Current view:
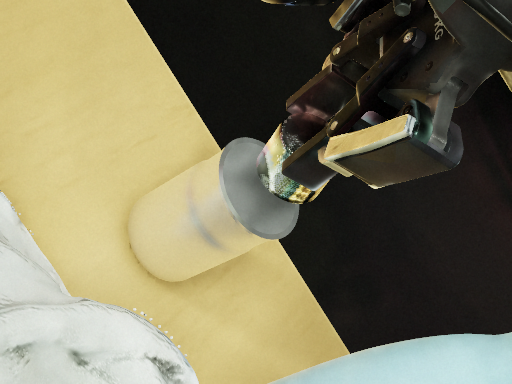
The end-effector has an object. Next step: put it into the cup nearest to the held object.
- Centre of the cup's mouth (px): [259, 188]
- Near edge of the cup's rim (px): [230, 203]
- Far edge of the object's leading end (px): [310, 161]
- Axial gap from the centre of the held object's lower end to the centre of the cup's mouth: 16 mm
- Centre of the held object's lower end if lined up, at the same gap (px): [279, 177]
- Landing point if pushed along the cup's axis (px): [268, 185]
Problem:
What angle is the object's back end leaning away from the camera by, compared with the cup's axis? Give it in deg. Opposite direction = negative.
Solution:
-9
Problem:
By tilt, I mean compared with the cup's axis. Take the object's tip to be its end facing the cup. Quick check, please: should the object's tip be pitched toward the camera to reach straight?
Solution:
Yes
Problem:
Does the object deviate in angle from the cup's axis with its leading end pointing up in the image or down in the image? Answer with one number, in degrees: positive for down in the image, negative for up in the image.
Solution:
19
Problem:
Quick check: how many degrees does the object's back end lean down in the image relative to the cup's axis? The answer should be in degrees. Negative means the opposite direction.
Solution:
-19
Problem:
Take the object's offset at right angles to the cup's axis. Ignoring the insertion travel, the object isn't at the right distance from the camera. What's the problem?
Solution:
It's too far from the camera.
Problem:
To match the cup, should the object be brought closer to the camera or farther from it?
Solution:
Closer
